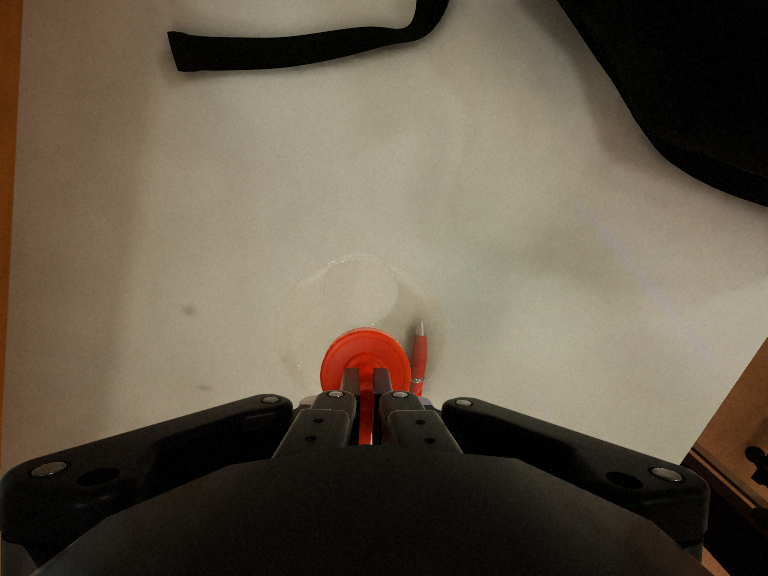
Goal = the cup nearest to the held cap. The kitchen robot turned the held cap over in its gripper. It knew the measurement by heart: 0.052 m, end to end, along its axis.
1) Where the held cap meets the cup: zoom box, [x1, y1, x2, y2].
[230, 176, 630, 576]
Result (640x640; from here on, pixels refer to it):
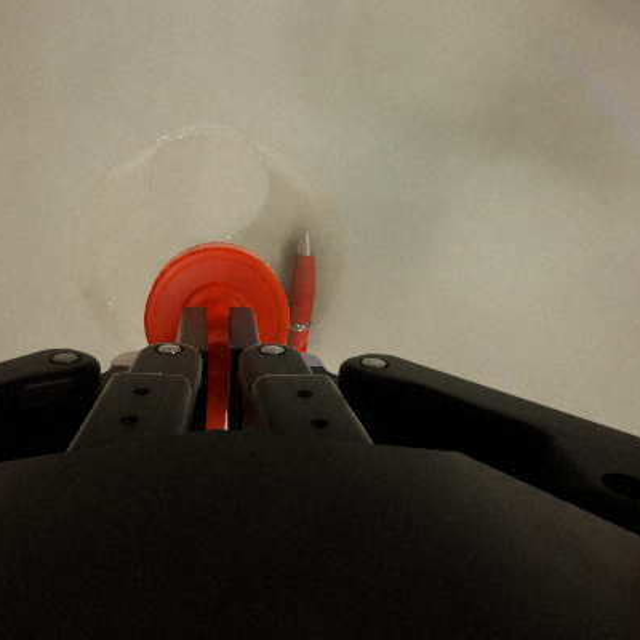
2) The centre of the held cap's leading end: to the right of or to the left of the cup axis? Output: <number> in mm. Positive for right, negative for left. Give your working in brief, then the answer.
Leading end at (216,314), cup at (211,263)
Gap along the axis ≈ 23.3 mm
Pushed straight in, it lands at (214,278)
Its miss has a component of 1.9 px right
Scale that way ≈ 3.0 px/mm
Offset = 1.9 / 3.0 = 0.6 mm
Answer: 0.6
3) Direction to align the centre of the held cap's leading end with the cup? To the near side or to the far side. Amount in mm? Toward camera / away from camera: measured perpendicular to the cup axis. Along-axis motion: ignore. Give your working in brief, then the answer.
Leading end at (216,314), cup at (211,263)
Gap along the axis ≈ 23.3 mm
Pushed straight in, it lands at (214,278)
Its miss has a component of 14.9 px to the far side
Scale that way ≈ 2.69 px/mm
Offset = 14.9 / 2.69 = 5.5 mm
Answer: 5.5 mm to the near side
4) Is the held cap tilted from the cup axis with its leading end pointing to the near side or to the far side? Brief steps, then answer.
If it were straight, the held cap would be seen about 31° from end-on
It's seen about 12° from end-on
Its back end leans 31 - 12 = 19° to the near side, so its leading end points to the far side
Answer: far side
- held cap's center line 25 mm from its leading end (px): (217,334)
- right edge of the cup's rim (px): (343,254)
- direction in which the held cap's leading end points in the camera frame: [-0.06, 0.01, 1.00]
